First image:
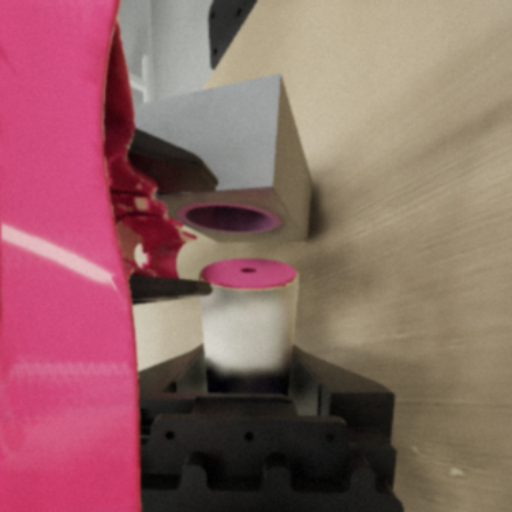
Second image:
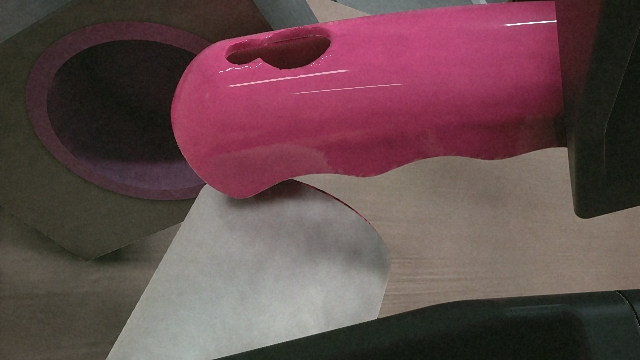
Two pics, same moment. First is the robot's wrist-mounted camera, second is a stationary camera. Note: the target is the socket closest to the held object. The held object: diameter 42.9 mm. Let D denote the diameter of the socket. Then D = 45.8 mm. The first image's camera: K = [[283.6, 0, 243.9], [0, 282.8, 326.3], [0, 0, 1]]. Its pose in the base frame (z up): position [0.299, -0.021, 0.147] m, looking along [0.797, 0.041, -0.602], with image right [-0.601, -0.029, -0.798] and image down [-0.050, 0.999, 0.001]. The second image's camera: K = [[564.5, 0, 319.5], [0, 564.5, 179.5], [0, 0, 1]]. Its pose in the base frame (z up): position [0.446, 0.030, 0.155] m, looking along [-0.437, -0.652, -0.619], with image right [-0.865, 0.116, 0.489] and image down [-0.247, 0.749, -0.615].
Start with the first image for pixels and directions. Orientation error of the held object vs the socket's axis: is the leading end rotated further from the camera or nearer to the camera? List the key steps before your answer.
If it were straight, the held object would be seen about 84° from end-on
It's seen about 107° from end-on
Its rear end leans 107 - 84 = 23° further from the camera, so its leading end points nearer to the camera
Answer: Nearer
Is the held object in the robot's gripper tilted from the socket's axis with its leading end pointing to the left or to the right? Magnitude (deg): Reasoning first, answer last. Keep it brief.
Leading end at x=249, y=269
50 mm back along its center line: x=248, y=365
If it were straight, that would be at x=241, y=383
The difference has a component of 7.5 px to the right
At about 2.09 px/mm, that's 7.5 / 2.09 = 3.6 mm
Its rear end leans asin(3.6 / 50) = 4° that way, so its leading end points to the left
Answer: Left, 4°
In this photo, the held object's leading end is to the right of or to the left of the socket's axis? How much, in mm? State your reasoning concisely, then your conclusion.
Leading end at x=249, y=269, socket at x=229, y=220
Gap along the axis ≈ 28.4 mm
Pushed straight in, it lands at x=253, y=201
Its miss has a component of 22.6 px to the right
Scale that way ≈ 2.11 px/mm
Offset = 22.6 / 2.11 = 10.7 mm
Answer: Right, 10.7 mm
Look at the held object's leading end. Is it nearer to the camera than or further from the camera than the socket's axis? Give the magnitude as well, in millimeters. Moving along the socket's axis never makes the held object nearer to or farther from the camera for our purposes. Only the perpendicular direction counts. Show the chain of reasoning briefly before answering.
The first image: leading end at x=249, y=269, socket at x=229, y=220
The second image: leading end at x=294, y=234, socket at x=152, y=124
Let g be the gap along the axis, d the offset away from the first image's camera, and s the offset to the right in the first image
s ≈ 10.7 mm
In the first image it looks 19.2 mm out along the axis: 0.97 g + 0.26 d - 0.01 s = 19.2
In the second image it looks 32.7 mm across the axis (right is positive): -0.9 d + 0.44 s = 32.7
Solving: g = 28.2 mm, d = -31.1 mm
Answer: Nearer, 31.1 mm
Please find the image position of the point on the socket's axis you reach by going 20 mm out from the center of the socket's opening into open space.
x=227, y=258
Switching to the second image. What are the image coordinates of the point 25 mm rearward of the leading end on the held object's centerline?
x=248, y=343
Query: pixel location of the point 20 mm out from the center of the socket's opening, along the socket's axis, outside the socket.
x=139, y=187
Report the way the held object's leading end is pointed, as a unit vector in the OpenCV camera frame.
[0.32, -0.77, 0.56]
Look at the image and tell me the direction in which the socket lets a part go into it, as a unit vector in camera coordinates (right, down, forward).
[-0.06, -0.73, 0.68]
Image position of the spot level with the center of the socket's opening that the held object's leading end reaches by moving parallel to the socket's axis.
x=290, y=141
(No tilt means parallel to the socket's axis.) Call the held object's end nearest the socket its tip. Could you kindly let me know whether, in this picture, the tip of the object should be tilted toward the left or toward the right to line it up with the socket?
The tip should be tilted toward the left.
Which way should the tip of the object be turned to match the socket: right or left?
Left
